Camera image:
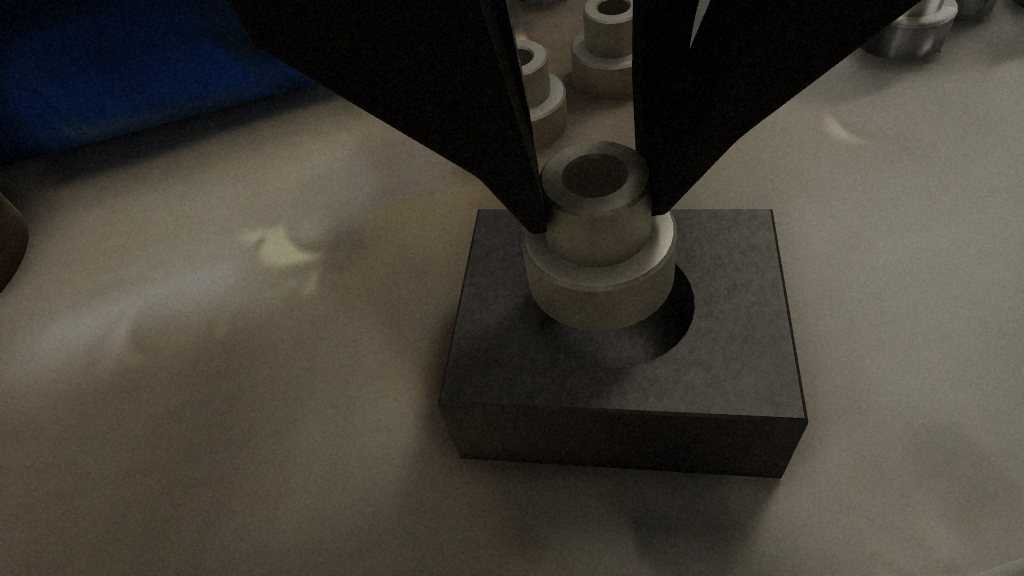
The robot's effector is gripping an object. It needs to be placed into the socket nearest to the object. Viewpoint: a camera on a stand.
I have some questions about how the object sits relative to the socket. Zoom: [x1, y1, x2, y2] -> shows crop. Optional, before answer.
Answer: [410, 120, 780, 490]
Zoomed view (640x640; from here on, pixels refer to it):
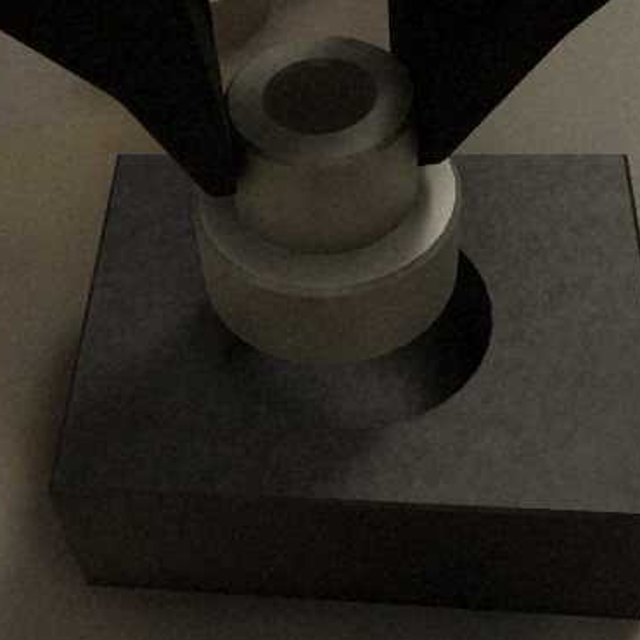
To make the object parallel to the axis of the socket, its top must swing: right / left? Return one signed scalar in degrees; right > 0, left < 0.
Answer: 1
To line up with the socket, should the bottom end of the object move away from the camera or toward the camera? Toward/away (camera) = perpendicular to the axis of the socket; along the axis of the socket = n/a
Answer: Away
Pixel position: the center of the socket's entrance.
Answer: (351, 311)
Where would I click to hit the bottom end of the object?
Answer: (328, 263)
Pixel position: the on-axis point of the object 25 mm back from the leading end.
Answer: (319, 102)
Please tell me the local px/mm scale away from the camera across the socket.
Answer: 6.4
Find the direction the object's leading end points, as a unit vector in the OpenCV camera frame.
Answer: [0.14, 0.63, 0.76]
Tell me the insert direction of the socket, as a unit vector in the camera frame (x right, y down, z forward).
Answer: [0.12, 0.62, 0.78]
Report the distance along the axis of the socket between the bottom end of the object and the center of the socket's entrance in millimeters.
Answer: 10.3 mm
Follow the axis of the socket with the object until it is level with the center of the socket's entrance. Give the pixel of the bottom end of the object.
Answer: (330, 316)
